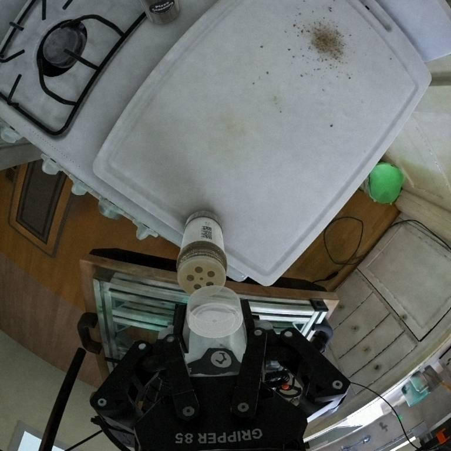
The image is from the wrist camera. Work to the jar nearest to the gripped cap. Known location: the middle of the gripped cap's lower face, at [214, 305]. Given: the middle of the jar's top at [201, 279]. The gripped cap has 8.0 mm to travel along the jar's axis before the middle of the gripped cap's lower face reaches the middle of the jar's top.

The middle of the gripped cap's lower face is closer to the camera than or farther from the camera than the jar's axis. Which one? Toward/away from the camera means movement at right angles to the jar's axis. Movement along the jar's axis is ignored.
farther

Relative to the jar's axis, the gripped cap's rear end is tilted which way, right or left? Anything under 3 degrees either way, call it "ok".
ok

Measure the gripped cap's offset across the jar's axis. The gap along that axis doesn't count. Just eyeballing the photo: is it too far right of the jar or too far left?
It's too far right.

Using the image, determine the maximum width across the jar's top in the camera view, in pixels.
49 px

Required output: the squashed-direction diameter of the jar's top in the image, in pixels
40 px

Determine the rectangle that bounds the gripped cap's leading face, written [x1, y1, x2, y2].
[187, 285, 240, 322]

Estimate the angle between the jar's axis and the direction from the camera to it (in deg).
35.6 degrees

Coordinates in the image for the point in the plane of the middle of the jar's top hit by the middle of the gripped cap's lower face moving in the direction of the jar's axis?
[213, 299]

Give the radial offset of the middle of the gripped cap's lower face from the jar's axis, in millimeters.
24 mm
